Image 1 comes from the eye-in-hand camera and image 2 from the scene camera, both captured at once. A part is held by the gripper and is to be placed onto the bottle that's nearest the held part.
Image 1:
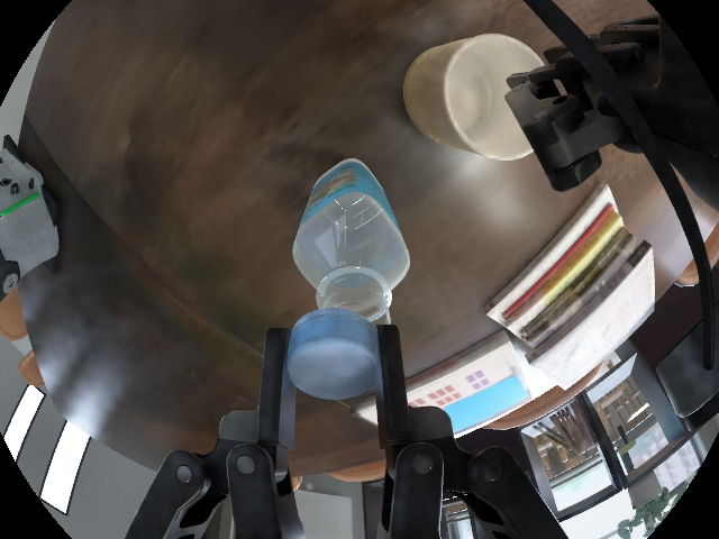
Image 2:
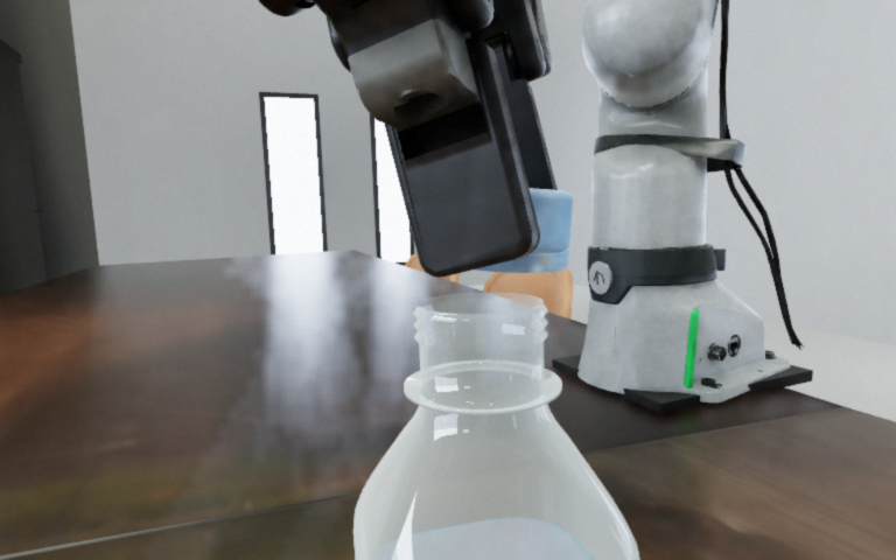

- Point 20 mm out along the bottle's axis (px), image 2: (477, 204)
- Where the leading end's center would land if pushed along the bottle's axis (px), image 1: (334, 325)
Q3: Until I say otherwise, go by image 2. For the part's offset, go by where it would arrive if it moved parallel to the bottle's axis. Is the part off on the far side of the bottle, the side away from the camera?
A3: Yes
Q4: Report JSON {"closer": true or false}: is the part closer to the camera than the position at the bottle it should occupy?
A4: {"closer": false}
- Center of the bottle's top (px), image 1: (355, 326)
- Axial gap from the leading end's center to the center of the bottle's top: 7.9 mm
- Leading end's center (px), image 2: (493, 262)
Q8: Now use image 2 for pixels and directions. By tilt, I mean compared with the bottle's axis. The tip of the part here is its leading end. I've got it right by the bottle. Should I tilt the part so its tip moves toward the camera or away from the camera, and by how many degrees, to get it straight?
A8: Tip toward the camera, 1.6°
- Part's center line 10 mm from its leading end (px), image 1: (333, 361)
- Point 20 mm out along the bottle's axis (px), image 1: (357, 369)
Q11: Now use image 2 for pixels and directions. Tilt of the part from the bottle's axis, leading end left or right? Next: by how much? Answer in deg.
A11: 5.7° left
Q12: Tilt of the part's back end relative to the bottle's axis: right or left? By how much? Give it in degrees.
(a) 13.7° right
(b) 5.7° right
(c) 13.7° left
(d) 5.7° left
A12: b
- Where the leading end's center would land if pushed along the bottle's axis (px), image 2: (494, 298)
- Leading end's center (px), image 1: (334, 341)
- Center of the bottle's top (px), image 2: (480, 304)
